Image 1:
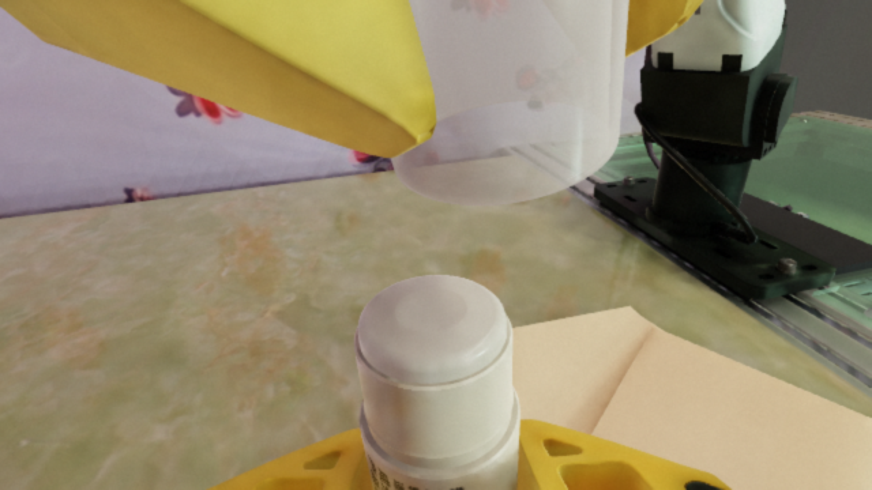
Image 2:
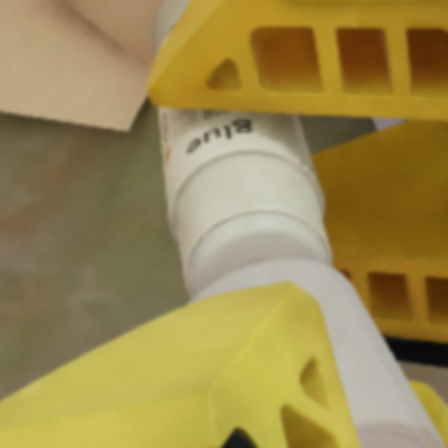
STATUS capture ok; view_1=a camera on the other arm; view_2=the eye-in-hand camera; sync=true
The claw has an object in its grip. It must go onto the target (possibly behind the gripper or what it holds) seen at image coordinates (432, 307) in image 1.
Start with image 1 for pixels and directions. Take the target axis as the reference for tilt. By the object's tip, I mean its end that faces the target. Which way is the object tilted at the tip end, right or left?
Right
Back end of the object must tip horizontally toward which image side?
Right
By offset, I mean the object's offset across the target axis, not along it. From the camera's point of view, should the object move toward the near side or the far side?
Toward the near side.
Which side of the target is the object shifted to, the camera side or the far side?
The far side, 1.0 mm.
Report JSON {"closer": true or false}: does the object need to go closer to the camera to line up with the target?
{"closer": true}
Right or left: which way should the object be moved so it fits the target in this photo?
left
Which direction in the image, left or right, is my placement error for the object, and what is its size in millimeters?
Right, 9.1 mm
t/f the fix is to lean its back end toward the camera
false
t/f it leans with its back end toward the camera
true
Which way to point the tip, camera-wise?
Toward the camera.
